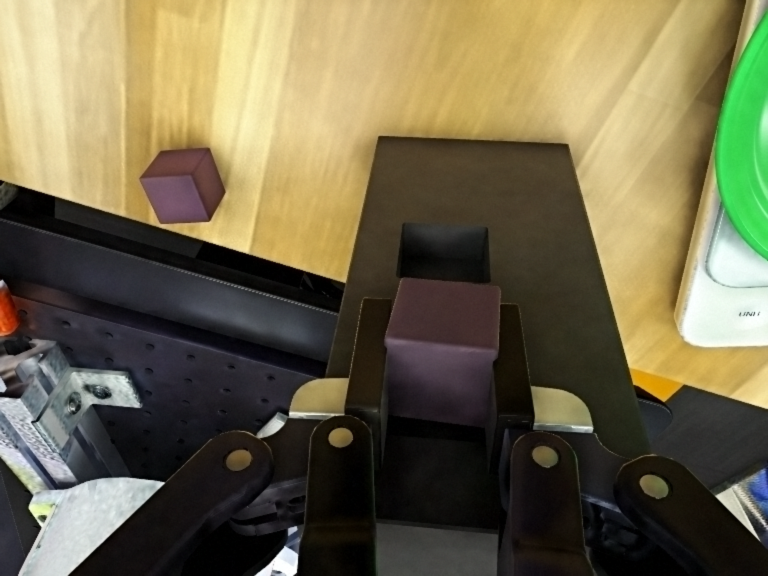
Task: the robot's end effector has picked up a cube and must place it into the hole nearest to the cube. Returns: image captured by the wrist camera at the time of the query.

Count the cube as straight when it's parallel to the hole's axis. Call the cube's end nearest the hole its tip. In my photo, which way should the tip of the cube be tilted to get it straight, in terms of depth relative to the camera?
Away from the camera

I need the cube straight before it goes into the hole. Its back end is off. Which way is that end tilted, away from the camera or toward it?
Away from the camera.

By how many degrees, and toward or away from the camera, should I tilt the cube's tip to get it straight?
7 degrees, away from the camera.

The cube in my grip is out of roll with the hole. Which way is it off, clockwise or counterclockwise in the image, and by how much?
Clockwise, by 5°.

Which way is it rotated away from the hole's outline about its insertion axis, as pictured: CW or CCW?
CW

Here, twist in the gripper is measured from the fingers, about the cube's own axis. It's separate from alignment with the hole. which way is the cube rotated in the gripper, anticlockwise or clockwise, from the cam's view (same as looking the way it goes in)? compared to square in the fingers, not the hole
clockwise
